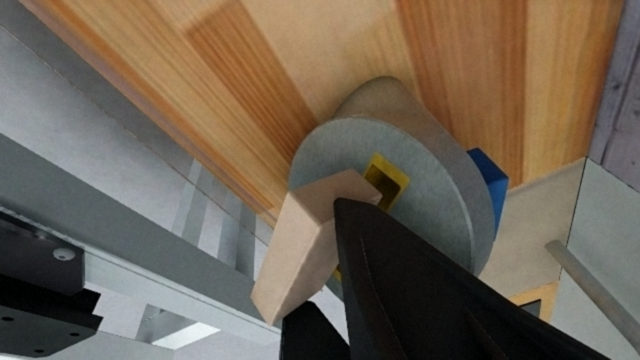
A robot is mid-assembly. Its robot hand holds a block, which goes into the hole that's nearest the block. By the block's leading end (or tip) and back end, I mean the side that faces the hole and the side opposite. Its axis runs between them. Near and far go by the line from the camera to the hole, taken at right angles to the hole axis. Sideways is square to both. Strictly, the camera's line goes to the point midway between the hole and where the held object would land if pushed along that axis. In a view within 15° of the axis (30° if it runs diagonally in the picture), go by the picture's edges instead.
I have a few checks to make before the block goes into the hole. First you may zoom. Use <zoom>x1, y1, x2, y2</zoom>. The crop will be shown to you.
<zoom>220, 70, 480, 330</zoom>
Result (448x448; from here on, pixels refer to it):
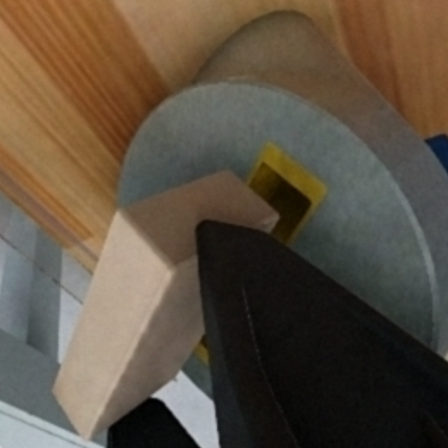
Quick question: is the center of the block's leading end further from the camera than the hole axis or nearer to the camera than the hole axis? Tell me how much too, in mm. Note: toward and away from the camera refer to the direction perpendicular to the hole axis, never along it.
nearer, 5 mm
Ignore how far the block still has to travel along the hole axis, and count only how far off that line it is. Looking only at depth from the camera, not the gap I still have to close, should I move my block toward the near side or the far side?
Toward the far side.
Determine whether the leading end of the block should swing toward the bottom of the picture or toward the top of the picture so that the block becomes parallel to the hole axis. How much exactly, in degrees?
0°
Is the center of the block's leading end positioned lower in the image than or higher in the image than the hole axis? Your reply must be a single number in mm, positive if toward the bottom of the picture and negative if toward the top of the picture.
0
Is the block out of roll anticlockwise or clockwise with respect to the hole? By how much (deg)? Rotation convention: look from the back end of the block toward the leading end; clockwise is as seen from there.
clockwise, 1°
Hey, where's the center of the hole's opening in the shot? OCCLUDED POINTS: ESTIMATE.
(233, 269)
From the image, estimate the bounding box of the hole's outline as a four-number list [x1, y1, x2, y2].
[177, 160, 313, 354]
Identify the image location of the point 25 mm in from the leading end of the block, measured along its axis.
(111, 339)
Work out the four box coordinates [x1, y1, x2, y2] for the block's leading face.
[142, 166, 284, 377]
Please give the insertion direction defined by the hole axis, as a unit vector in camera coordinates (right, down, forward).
[0.70, -0.25, 0.67]
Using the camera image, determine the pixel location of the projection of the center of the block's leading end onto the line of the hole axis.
(187, 296)
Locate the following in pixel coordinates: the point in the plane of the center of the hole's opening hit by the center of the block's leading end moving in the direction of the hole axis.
(245, 260)
